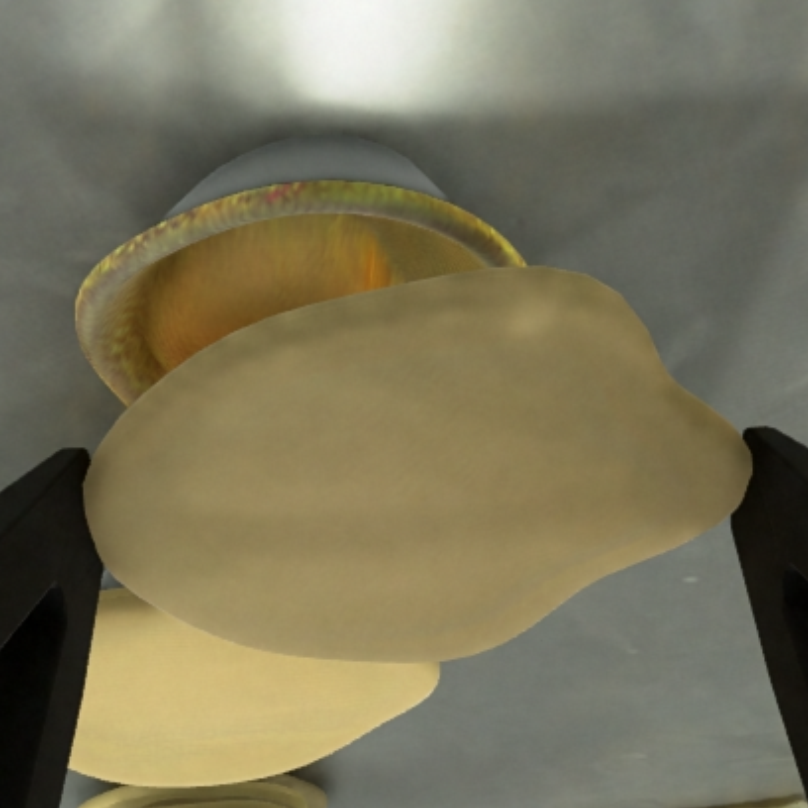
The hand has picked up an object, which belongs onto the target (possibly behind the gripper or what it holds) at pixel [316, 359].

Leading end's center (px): (425, 457)
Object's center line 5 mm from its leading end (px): (427, 498)
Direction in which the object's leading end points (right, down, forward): [0.00, -0.72, 0.70]
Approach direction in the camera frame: [-0.02, -0.73, 0.68]
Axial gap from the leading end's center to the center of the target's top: 10 mm
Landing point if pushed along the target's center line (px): (418, 378)
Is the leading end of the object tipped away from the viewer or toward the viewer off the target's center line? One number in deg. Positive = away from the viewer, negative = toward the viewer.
1.2
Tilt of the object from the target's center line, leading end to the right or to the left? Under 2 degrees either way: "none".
none
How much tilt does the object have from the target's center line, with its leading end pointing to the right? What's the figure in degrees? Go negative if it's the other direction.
1.2
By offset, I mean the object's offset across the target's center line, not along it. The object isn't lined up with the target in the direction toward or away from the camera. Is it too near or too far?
Too far
